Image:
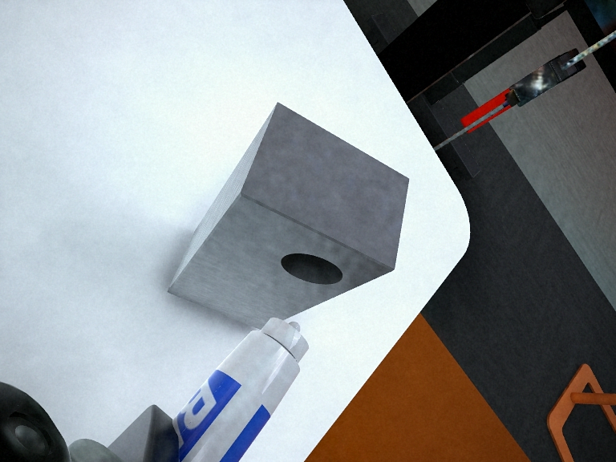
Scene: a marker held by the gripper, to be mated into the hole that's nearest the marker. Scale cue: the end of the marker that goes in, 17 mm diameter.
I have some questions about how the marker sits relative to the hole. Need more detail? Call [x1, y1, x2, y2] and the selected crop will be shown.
[160, 122, 500, 462]
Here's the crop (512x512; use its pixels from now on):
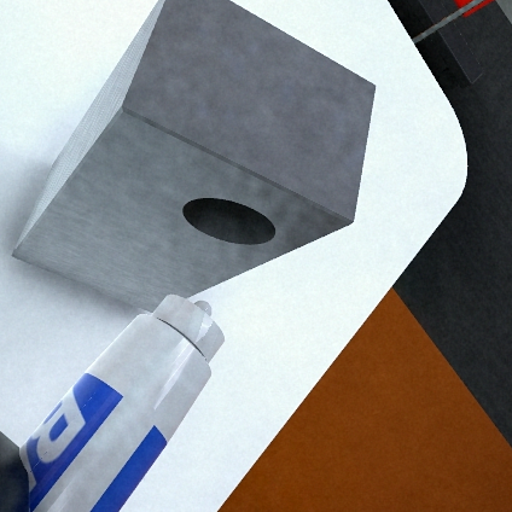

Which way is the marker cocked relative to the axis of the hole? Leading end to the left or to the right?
right

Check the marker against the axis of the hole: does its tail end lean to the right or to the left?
left

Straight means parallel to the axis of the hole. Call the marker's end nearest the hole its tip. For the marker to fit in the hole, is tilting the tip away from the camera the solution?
No

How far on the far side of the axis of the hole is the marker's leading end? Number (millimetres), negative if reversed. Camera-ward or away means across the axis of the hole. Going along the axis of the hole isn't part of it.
-4.2

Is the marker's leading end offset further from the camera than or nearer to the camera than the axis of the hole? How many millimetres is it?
nearer, 4.2 mm

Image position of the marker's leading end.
(207, 303)

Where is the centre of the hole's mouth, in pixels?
(228, 222)

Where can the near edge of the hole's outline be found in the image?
(234, 201)

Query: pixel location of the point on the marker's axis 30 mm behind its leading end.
(90, 454)

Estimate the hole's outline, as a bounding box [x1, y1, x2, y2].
[182, 198, 275, 244]

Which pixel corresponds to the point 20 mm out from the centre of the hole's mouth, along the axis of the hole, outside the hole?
(201, 321)

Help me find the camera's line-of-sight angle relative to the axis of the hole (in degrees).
65°

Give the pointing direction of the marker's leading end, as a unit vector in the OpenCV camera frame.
[0.58, -0.64, 0.50]

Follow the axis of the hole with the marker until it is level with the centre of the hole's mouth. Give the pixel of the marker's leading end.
(232, 213)

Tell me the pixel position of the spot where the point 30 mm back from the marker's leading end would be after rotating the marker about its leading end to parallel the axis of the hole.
(156, 491)

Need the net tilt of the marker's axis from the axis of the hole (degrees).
22°

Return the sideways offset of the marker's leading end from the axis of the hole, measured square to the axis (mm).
4.2 mm
